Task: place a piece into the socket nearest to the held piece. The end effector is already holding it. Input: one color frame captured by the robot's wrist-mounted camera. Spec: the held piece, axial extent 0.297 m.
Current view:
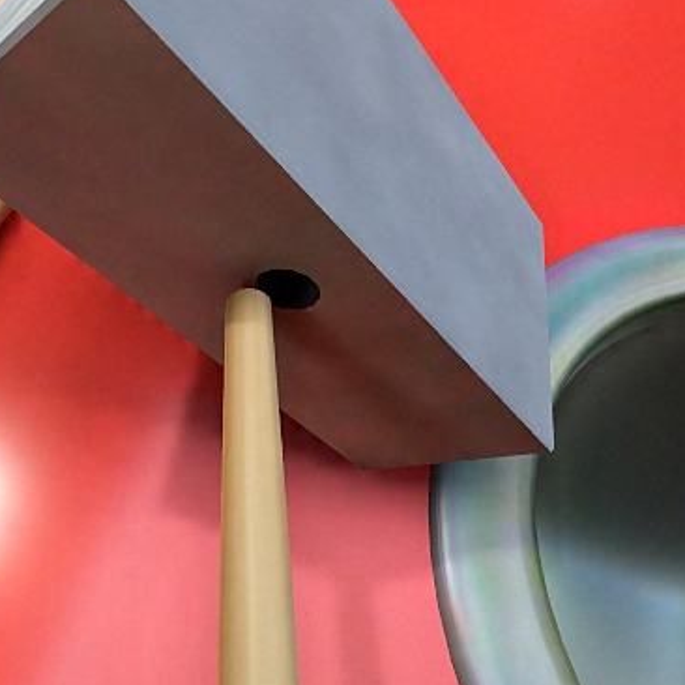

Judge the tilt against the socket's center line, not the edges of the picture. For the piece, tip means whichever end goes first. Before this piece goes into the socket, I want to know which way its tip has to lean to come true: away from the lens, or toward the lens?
Toward the lens
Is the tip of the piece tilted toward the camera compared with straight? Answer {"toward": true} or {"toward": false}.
{"toward": false}
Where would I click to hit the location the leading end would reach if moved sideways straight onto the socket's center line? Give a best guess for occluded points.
[283, 306]
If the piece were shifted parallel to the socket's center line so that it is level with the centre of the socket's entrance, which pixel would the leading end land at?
[252, 282]
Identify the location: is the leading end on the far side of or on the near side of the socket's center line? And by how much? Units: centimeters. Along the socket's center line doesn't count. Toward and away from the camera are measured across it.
0.01 cm to the near side
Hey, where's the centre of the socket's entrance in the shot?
[286, 290]
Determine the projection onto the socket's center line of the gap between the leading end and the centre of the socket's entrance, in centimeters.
0.20
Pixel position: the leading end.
[248, 298]
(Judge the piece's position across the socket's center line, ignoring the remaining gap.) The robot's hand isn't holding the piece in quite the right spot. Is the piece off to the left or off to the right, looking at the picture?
It's off to the left.
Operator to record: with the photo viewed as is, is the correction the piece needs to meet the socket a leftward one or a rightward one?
Rightward
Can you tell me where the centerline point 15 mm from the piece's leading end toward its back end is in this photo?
[252, 446]
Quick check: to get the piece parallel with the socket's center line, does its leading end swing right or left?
right
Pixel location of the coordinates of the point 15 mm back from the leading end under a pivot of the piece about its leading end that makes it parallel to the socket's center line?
[212, 444]
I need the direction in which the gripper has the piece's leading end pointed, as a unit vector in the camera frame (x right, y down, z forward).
[0.01, -0.82, 0.57]
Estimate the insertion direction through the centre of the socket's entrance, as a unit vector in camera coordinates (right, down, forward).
[0.22, -0.81, 0.54]
